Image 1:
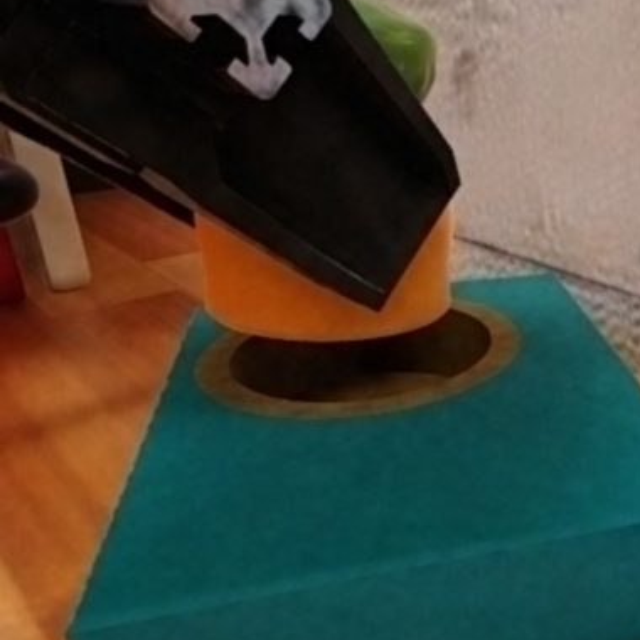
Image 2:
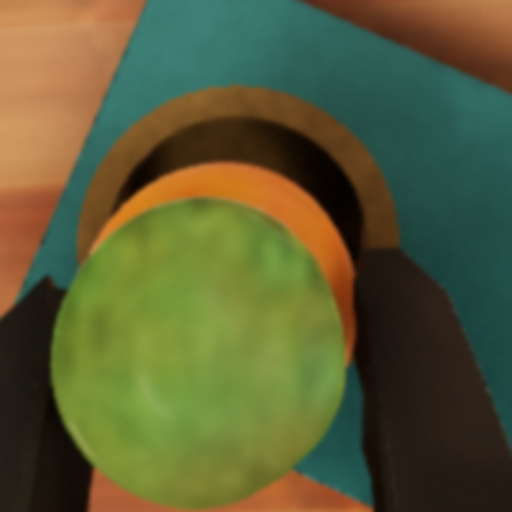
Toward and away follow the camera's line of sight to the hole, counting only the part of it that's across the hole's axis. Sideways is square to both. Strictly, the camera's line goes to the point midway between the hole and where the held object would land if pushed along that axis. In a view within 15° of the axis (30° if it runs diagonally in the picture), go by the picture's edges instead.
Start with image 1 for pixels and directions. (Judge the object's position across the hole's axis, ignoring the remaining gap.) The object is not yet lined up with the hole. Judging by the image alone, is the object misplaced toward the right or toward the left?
Toward the left
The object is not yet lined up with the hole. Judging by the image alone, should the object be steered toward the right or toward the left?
Toward the right
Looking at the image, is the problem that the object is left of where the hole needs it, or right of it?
It's left of it.
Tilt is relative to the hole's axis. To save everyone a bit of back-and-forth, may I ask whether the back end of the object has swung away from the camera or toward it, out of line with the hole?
Away
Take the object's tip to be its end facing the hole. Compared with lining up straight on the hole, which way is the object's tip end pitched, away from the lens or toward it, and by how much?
Toward the lens, 2°
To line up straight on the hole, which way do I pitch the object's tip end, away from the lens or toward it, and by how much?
Away from the lens, 2°
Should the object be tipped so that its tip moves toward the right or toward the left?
Its tip should move toward the right.
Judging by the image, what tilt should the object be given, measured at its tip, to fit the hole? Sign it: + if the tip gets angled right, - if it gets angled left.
5°
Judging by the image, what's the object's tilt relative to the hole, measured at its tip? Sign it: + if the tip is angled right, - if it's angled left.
-5°
